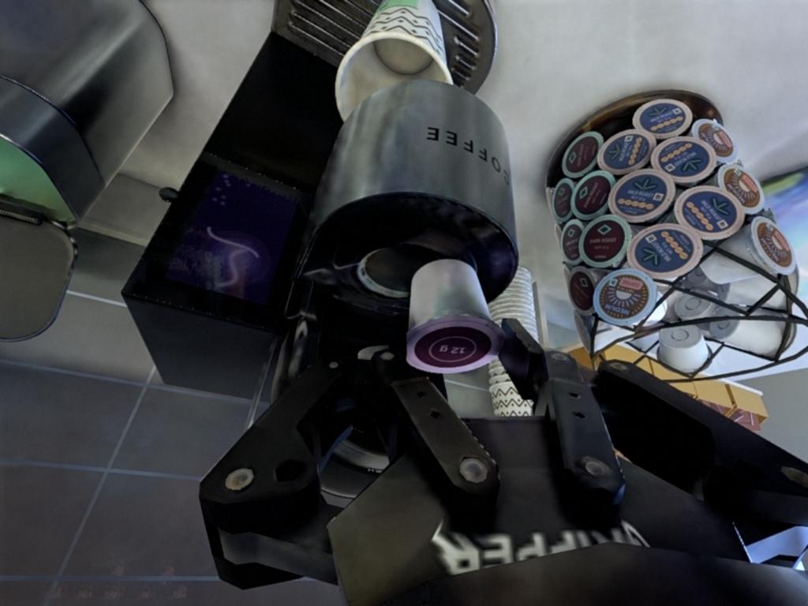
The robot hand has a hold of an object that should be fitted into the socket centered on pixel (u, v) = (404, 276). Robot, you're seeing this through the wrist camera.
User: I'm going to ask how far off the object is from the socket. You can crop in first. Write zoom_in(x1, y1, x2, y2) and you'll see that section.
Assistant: zoom_in(280, 120, 630, 470)
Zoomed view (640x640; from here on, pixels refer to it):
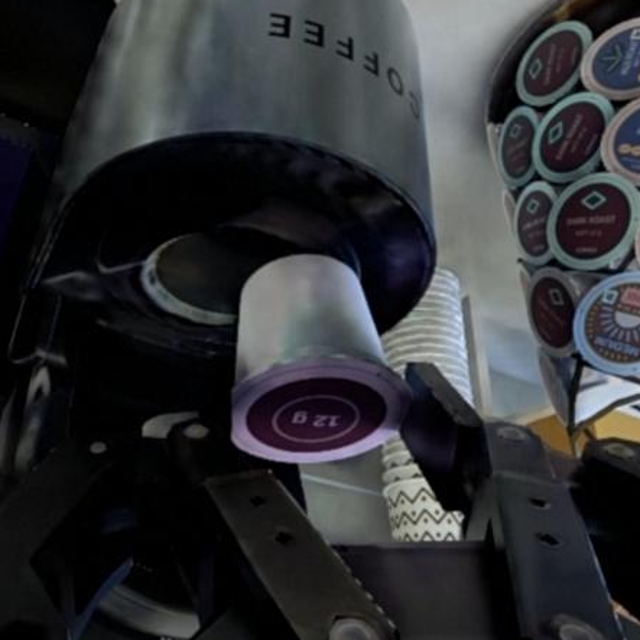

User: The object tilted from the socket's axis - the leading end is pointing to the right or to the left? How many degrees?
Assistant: left, 6°

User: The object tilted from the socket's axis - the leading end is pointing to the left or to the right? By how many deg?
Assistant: left, 6°

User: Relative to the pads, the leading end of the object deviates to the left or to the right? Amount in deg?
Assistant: left, 1°

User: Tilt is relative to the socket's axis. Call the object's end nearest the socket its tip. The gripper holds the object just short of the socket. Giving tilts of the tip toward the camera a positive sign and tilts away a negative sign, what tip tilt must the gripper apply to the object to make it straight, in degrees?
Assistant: +11°

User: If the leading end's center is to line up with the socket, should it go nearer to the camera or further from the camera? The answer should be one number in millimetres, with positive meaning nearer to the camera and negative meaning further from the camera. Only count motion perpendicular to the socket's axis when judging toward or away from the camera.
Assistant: -7.2

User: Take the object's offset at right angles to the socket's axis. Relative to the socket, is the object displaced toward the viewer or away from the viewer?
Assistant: Toward the viewer

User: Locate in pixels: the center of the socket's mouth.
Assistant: [226, 285]

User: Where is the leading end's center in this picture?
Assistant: [300, 296]

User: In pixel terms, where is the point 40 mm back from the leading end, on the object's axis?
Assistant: [314, 404]

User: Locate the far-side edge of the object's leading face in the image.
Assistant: [296, 334]

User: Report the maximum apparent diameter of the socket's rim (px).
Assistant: 168 px

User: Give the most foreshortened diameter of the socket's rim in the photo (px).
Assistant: 92 px

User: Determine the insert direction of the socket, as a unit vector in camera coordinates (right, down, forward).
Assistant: [0.08, -0.87, 0.49]

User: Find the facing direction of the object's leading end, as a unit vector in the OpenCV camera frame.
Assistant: [-0.02, -0.77, 0.64]

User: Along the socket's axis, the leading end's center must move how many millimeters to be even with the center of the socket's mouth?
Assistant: 7.2 mm

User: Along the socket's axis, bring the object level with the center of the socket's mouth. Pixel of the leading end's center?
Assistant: [300, 277]

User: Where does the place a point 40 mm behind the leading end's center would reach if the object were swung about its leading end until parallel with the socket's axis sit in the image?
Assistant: [296, 416]
